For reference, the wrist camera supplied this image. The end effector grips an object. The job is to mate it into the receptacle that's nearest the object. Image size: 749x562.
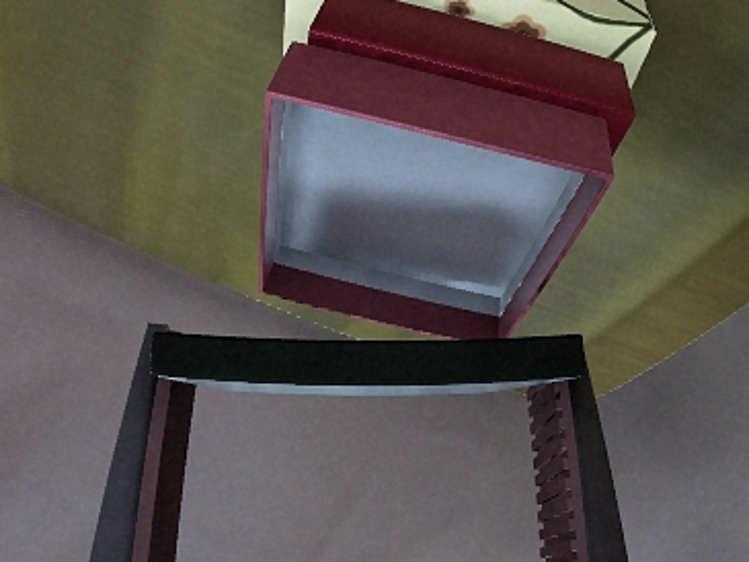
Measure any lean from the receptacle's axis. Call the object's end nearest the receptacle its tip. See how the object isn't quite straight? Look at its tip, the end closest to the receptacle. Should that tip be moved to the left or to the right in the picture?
Right

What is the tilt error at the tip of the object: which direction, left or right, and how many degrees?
Left, 12°

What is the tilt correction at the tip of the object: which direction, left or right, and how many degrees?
Right, 12°

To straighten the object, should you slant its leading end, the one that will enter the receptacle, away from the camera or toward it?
away

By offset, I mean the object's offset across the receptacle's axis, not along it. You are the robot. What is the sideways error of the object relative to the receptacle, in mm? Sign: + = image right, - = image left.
-5 mm

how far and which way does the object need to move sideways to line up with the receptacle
5 mm right
